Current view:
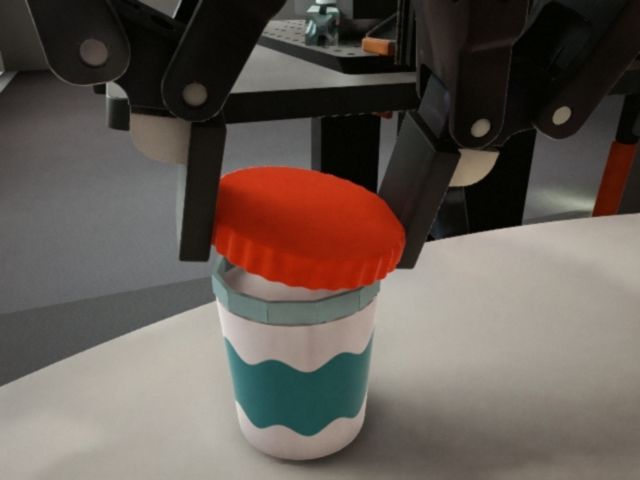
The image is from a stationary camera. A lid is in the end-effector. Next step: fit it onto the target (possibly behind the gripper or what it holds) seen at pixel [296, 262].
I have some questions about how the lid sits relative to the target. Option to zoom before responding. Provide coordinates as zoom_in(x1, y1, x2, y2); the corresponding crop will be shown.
zoom_in(110, 70, 490, 450)
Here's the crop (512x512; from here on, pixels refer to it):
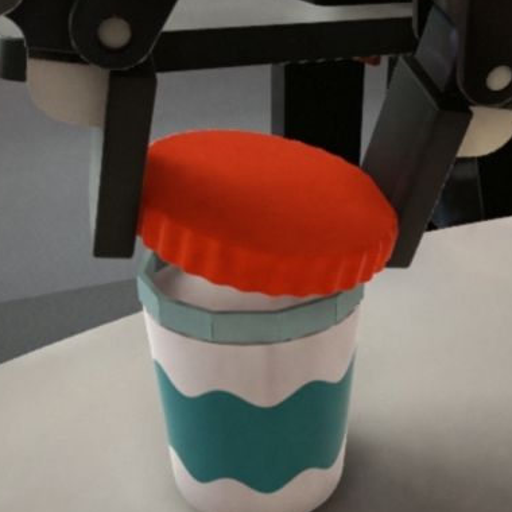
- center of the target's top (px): (251, 259)
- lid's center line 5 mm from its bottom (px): (263, 198)
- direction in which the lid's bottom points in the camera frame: [-0.20, 0.86, 0.48]
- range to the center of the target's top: 15.5 cm
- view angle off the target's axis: 65 degrees
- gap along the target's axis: 10 mm
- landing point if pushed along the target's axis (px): (260, 266)
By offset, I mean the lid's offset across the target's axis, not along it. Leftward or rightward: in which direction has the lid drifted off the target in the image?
Rightward
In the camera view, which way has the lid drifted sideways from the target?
To the right
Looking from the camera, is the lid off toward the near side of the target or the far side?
Near side
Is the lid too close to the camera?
Yes.
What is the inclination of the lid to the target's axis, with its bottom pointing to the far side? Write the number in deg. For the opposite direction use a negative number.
7
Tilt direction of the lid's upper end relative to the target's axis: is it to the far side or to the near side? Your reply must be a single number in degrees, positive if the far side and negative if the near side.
-7
